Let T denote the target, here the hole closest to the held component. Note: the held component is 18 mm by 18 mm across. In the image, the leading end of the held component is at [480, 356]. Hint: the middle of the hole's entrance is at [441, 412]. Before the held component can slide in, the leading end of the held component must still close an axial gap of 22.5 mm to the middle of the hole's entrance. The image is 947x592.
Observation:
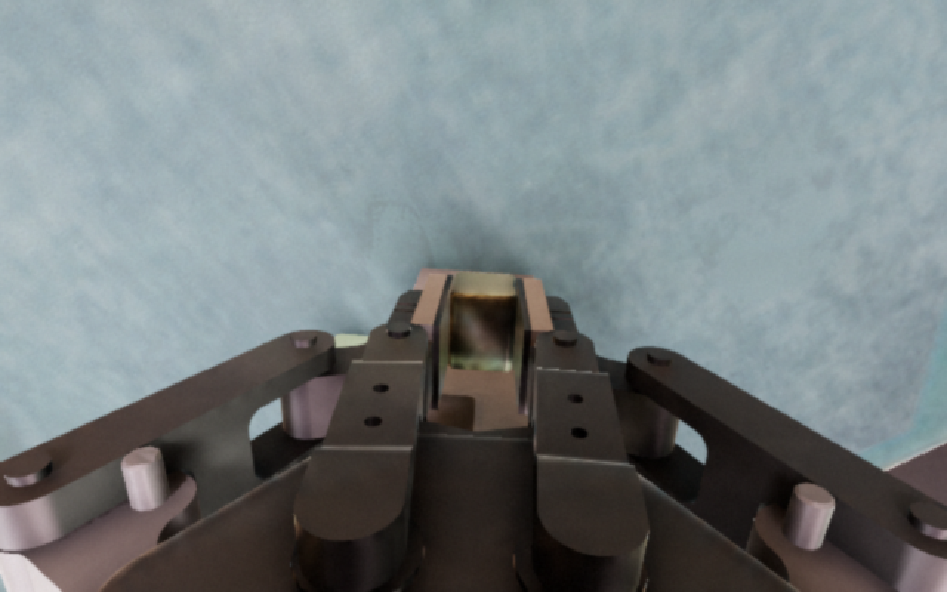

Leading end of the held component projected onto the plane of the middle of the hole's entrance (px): [476, 422]
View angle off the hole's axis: 57 deg

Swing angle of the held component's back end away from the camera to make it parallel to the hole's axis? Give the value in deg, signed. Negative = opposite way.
1
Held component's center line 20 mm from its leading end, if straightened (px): [485, 292]

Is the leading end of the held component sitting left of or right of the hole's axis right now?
Right

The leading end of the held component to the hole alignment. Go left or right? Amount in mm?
Left, 11 mm
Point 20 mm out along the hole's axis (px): [443, 355]

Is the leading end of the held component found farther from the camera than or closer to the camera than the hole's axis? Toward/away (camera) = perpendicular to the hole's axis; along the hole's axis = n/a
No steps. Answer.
Closer

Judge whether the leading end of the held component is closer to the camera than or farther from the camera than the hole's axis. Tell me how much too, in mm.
Closer, 5 mm
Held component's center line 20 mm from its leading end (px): [484, 292]
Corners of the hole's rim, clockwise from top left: [411, 392], [475, 396], [473, 434], [402, 429]
